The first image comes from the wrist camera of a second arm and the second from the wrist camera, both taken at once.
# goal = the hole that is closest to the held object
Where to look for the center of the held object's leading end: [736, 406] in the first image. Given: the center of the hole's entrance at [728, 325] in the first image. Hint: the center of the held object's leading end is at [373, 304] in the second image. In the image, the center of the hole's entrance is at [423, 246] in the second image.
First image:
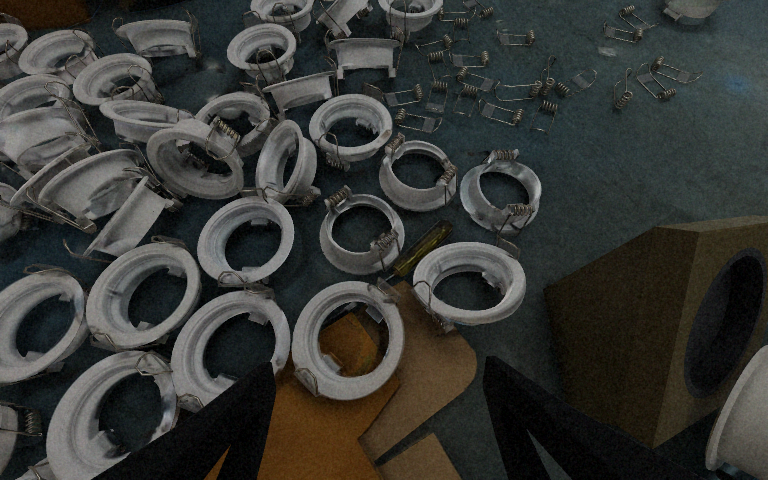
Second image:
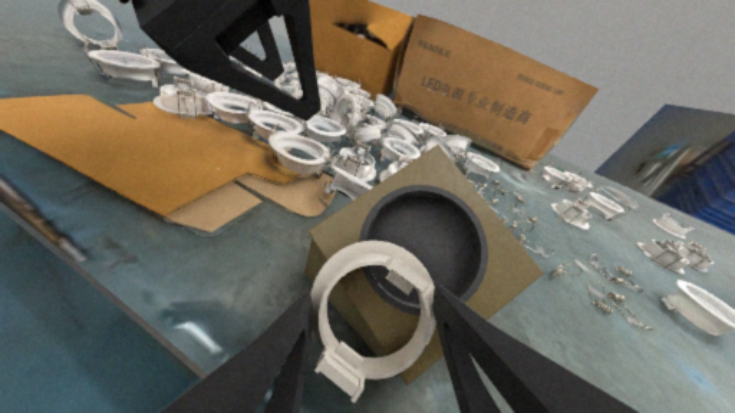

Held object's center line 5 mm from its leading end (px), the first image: [752, 414]
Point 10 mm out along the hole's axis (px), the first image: [762, 336]
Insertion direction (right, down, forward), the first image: [-0.41, -0.19, 0.89]
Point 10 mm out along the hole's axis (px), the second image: [428, 246]
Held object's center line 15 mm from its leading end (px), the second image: [374, 315]
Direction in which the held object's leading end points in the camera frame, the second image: [0.00, 0.13, 0.99]
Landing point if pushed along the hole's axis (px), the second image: [373, 301]
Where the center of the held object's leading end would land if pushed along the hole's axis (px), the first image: [716, 397]
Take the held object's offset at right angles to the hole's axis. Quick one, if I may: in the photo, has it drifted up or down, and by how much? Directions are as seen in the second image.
Down, 28 mm
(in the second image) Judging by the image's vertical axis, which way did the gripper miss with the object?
Down
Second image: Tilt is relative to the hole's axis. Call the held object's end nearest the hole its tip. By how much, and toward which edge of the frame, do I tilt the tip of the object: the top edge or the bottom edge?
4.4° toward the bottom edge
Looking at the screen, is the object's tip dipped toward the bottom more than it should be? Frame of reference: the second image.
No
